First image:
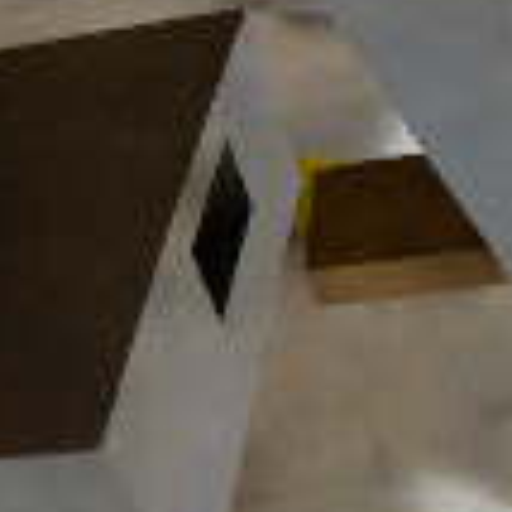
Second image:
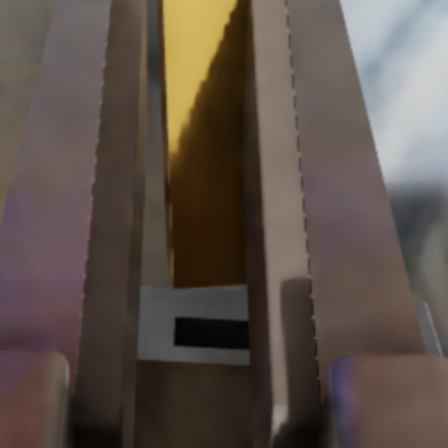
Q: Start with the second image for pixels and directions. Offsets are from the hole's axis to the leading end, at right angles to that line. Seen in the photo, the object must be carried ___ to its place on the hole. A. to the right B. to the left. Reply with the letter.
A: A
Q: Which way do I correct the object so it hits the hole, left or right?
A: right
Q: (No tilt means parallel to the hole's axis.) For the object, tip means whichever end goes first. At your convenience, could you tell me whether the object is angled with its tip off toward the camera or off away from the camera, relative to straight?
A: Toward
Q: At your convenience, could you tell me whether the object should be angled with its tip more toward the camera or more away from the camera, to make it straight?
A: Away
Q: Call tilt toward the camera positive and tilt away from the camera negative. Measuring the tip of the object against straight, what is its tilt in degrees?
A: +2°
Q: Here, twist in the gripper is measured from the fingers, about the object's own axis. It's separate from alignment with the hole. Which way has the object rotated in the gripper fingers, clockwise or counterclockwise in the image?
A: Counterclockwise
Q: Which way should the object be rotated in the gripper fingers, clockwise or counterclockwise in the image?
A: Clockwise
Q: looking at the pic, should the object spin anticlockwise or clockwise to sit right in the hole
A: clockwise
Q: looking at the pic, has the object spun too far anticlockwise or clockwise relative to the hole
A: anticlockwise
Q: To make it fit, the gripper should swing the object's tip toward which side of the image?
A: Left
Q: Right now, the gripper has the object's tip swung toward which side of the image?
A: Right
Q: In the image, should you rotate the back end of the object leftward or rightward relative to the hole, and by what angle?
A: Rightward, 4°
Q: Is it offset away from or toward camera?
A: Away
